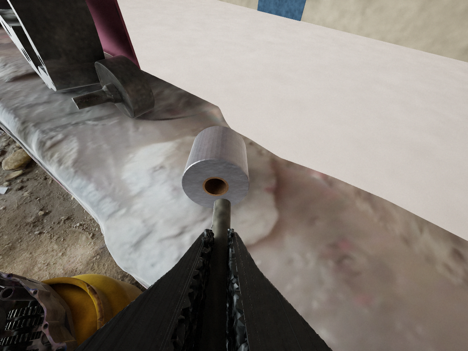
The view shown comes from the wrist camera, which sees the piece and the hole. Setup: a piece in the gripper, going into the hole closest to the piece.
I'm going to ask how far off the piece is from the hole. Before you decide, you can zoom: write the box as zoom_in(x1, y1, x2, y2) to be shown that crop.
zoom_in(150, 140, 270, 260)
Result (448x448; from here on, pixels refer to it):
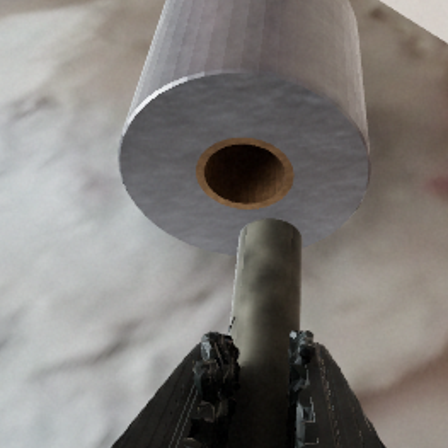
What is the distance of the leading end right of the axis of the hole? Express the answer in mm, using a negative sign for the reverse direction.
6
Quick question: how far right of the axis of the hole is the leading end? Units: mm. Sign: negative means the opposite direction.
6
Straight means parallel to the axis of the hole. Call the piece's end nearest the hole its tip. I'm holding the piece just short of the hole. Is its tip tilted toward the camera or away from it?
Toward the camera.
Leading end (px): [271, 236]
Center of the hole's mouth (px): [244, 175]
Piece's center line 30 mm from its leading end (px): [260, 403]
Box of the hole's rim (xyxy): [204, 144, 285, 203]
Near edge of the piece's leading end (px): [273, 216]
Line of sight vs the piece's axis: 52°
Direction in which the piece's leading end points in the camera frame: [0.01, -0.69, 0.73]
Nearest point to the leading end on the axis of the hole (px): [238, 231]
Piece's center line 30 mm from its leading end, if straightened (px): [261, 396]
